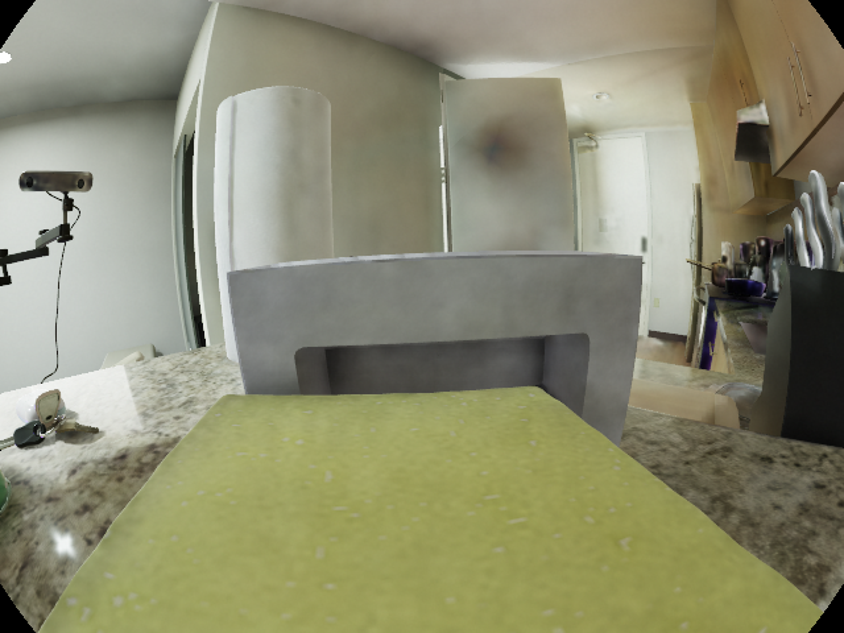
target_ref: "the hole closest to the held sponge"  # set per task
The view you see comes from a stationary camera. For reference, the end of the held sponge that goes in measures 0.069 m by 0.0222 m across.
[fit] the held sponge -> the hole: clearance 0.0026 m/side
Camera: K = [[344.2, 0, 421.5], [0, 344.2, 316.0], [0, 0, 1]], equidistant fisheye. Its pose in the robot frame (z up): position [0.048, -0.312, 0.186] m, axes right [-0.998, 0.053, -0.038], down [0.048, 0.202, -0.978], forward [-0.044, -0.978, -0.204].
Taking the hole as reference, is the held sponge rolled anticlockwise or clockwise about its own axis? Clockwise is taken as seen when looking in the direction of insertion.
Clockwise
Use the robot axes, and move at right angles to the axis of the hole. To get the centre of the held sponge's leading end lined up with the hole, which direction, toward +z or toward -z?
+z
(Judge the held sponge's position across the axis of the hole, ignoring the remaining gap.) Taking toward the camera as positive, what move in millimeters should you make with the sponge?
2.7 mm
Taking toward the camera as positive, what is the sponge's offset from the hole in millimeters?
-2.7 mm
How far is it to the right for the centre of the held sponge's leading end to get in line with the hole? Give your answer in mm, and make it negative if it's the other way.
+16.1
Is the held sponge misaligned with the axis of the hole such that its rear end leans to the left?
No
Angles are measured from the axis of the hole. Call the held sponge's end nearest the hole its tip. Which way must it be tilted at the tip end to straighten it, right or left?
right
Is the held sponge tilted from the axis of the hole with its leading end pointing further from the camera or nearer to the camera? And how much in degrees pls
Further, 1°
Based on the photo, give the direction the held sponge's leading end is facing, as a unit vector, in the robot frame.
[0.12, -0.99, -0.03]
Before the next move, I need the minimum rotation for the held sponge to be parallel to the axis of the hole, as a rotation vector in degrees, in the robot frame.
[-2, 0, -7]
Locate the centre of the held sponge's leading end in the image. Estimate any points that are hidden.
(383, 437)
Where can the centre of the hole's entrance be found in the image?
(450, 394)
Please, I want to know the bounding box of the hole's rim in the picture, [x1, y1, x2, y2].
[293, 330, 591, 445]
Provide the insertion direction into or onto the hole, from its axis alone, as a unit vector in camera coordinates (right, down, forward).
[-0.05, -0.20, 0.98]
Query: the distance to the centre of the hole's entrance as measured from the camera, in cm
8.4 cm
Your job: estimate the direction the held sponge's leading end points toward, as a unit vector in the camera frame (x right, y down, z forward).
[-0.17, -0.17, 0.97]
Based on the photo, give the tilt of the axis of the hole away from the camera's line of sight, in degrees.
26°
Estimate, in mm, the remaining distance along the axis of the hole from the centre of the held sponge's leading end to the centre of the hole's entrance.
12.9 mm
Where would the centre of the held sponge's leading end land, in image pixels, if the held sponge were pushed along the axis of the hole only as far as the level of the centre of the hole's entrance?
(385, 410)
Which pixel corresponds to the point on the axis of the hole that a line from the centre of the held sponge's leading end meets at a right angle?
(458, 419)
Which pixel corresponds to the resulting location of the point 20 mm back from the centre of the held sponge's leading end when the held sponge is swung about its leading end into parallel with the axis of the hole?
(377, 500)
